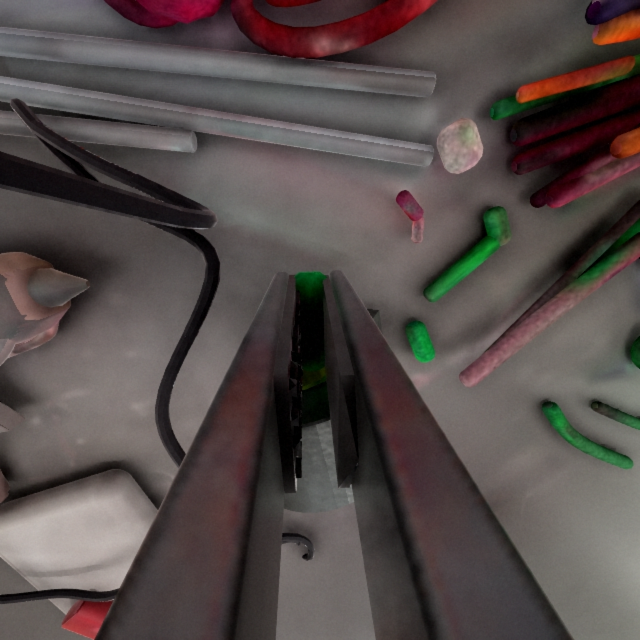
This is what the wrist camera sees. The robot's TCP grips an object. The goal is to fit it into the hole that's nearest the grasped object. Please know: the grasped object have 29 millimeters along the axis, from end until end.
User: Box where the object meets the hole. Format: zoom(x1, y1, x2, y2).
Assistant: zoom(210, 210, 440, 440)
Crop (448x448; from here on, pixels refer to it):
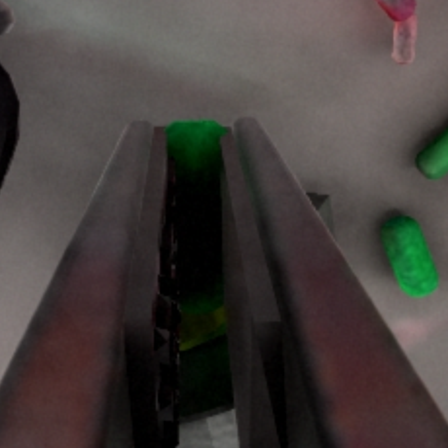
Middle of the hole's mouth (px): [182, 314]
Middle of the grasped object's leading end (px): [199, 306]
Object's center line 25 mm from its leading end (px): [194, 145]
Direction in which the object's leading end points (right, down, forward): [0.03, 0.98, 0.21]
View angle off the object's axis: 69 deg
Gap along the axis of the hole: 2.7 mm
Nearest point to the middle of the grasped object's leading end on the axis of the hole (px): [178, 300]
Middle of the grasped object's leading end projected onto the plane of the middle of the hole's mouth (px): [203, 320]
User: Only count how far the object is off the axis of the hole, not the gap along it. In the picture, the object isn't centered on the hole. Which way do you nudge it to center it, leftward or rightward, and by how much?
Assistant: Leftward, 3.0 mm
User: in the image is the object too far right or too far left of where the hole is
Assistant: too far right
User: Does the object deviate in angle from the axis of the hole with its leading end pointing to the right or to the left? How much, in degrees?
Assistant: Left, 11 deg
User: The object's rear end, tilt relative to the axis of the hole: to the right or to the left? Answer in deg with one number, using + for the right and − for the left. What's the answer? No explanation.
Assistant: +11
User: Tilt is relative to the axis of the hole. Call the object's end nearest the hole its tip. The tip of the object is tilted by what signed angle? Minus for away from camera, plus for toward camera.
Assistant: +7°
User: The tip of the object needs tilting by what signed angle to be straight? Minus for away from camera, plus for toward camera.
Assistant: -7°
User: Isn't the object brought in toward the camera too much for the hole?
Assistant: Yes
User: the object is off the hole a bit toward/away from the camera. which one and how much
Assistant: toward, 3.6 mm
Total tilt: 13 deg
